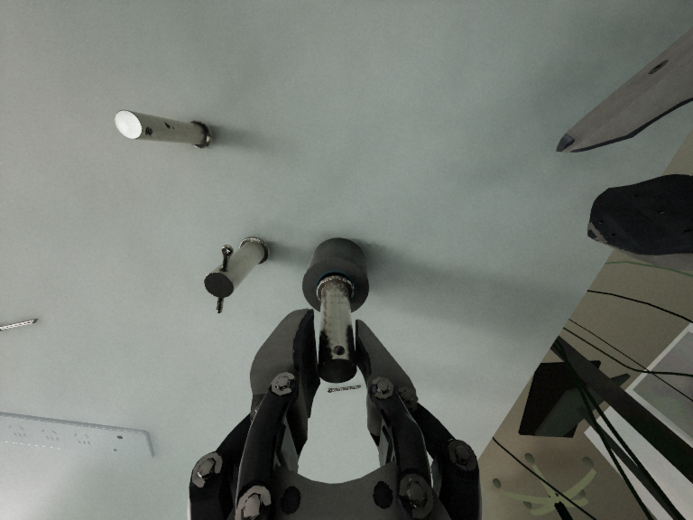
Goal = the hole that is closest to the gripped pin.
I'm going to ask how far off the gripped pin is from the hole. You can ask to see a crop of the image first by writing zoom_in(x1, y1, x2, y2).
zoom_in(220, 210, 400, 390)
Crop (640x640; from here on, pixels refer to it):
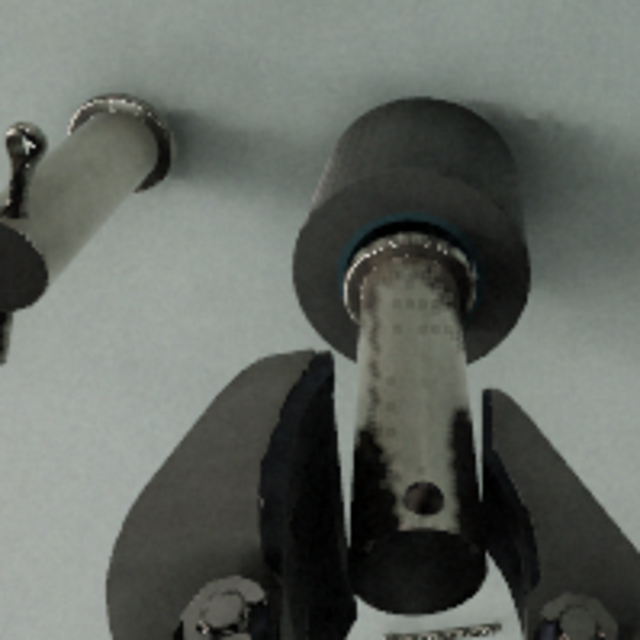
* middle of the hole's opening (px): (410, 279)
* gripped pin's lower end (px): (409, 285)
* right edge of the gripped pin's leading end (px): (474, 289)
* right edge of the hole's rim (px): (476, 287)
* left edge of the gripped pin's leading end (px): (343, 281)
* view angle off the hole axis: 30 degrees
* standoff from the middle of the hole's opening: 5.5 mm
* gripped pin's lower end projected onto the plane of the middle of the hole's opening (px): (411, 271)

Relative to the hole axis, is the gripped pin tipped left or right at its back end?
right

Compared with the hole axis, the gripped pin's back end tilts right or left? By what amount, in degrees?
5 degrees right

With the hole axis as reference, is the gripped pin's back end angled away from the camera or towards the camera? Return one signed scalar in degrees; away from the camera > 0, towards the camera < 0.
7

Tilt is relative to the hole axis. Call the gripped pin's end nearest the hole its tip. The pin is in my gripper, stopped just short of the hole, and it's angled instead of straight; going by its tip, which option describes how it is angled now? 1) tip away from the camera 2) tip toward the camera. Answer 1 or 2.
2

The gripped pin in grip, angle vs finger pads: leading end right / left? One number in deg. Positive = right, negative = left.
-1
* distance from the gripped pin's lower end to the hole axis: 1.8 mm
